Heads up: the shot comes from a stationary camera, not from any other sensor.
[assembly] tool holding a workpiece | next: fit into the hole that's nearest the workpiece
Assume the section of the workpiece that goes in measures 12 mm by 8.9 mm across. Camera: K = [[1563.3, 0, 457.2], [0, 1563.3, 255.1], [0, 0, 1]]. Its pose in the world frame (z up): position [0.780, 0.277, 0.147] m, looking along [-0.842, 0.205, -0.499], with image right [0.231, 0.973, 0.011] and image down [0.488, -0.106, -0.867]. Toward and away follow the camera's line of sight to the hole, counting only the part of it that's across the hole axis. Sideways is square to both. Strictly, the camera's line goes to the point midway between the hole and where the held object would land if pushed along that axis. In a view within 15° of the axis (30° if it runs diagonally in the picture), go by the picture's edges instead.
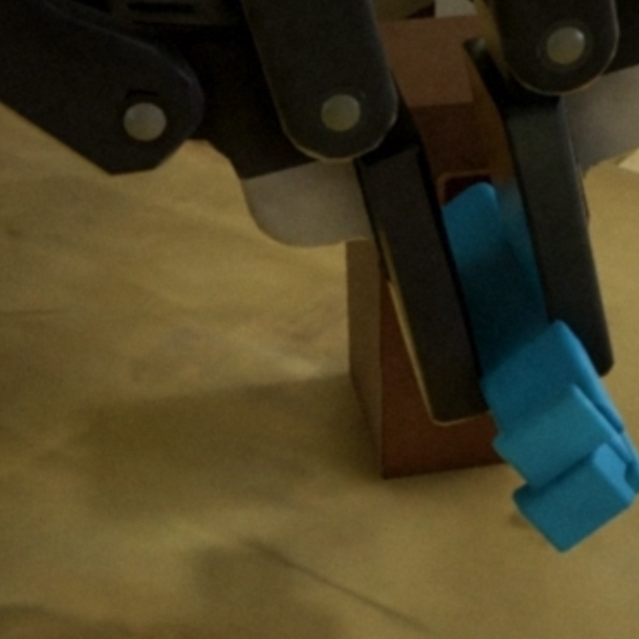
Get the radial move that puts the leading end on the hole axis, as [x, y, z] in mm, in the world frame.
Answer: [0.0, 5.0, -1.6]
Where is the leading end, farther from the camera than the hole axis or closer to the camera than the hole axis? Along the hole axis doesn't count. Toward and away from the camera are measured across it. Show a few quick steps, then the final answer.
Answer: Leading end at x=466, y=223, hole at x=488, y=204
Gap along the axis ≈ 7.3 mm
Pushed straight in, it lands at x=453, y=197
Its miss has a component of 22.1 px closer to the camera
Scale that way ≈ 6.22 px/mm
Offset = 22.1 / 6.22 = 3.6 mm
So: closer
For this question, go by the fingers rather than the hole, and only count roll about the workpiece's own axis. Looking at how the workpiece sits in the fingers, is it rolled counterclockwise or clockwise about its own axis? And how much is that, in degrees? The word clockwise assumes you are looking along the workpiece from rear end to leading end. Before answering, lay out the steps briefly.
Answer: Across its leading end, its midline runs from x=432, y=248 to x=500, y=197
Square in the fingers, that would run from x=425, y=235 to x=506, y=210
So it's rolled about 23° counterclockwise
So: counterclockwise, 23 deg
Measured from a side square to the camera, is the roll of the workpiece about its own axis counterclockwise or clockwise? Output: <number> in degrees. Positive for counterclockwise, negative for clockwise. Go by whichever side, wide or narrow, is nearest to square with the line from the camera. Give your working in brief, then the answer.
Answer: Across its leading end, its midline runs from x=432, y=248 to x=500, y=197
Square to the camera, that would run from x=427, y=241 to x=504, y=204
So it's rolled about 13° counterclockwise
So: 13
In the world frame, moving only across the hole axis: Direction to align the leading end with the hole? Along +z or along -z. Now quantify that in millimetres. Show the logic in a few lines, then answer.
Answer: Move right ≈ 3.9 mm, along [0.00, 0.91, 0.42]
Move farther from the camera ≈ 3.6 mm, along [0.00, 0.42, -0.91]
z: 3.9 × 0.42 + 3.6 × -0.91 = -1.6 mm
So: -z, 1.6 mm
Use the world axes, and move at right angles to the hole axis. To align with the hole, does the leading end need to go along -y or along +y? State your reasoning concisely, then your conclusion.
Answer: Move right ≈ 3.9 mm, along [0.00, 0.91, 0.42]
Move farther from the camera ≈ 3.6 mm, along [0.00, 0.42, -0.91]
y: 3.9 × 0.91 + 3.6 × 0.42 = 5.1 mm
So: +y
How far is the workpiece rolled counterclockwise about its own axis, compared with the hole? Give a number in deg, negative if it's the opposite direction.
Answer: 36
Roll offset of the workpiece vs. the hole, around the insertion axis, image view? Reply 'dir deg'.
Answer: ccw 36
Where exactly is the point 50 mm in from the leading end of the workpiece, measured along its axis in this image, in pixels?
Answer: x=572, y=443
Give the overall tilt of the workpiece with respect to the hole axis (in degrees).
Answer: 1 deg
